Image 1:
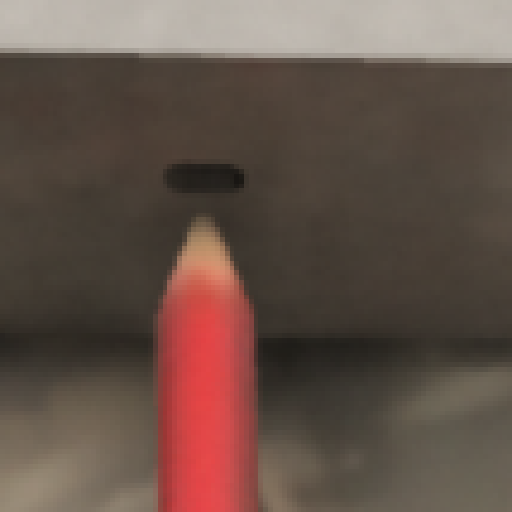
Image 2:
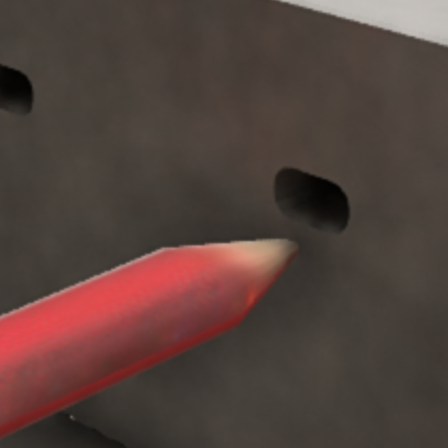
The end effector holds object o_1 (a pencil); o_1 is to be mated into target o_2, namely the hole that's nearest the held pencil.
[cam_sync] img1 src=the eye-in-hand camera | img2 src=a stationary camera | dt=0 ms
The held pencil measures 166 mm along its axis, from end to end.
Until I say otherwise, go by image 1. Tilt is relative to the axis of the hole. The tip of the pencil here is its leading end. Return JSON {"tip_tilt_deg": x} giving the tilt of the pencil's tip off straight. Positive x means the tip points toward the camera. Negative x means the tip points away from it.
{"tip_tilt_deg": 2.2}

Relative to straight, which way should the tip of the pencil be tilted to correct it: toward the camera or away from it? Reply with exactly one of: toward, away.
away

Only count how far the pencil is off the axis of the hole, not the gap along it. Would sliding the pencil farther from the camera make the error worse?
Yes

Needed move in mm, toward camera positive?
4.6 mm

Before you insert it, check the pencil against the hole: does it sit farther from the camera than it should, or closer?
Farther
